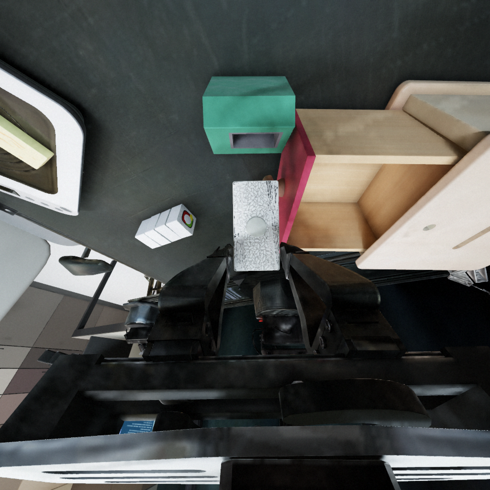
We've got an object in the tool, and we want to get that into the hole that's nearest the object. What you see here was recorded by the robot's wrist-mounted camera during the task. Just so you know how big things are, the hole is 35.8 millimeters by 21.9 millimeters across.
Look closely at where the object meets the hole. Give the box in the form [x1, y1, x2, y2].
[130, 80, 380, 330]
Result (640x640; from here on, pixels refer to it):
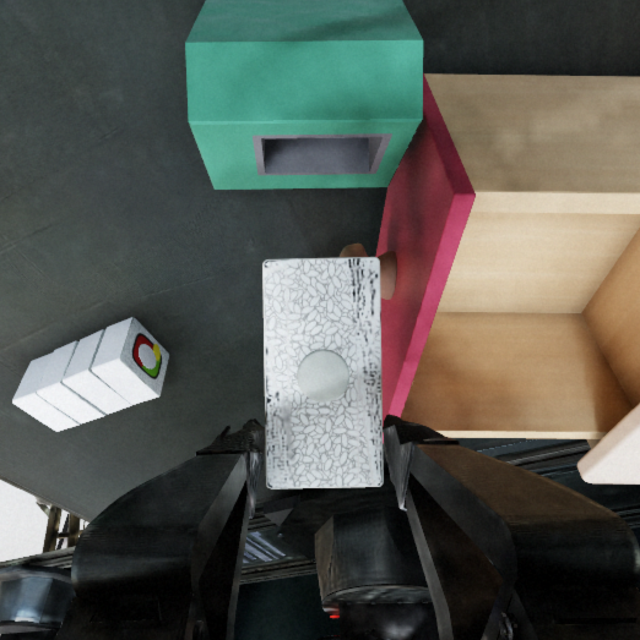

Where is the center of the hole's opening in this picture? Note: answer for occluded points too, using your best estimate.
(319, 156)

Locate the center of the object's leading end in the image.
(319, 266)

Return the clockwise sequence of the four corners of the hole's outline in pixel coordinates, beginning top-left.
(261, 138), (383, 136), (369, 171), (265, 173)

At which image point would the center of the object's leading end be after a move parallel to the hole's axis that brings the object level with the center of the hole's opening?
(318, 152)

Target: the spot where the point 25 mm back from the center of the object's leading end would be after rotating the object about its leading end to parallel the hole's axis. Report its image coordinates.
(320, 345)

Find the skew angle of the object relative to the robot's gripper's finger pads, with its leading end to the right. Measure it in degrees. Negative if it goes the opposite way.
0

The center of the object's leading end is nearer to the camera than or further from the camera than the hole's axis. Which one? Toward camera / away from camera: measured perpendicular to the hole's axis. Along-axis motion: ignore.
Nearer

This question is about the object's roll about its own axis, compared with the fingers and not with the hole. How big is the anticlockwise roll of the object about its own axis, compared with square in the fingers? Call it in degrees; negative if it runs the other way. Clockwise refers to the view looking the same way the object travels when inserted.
0
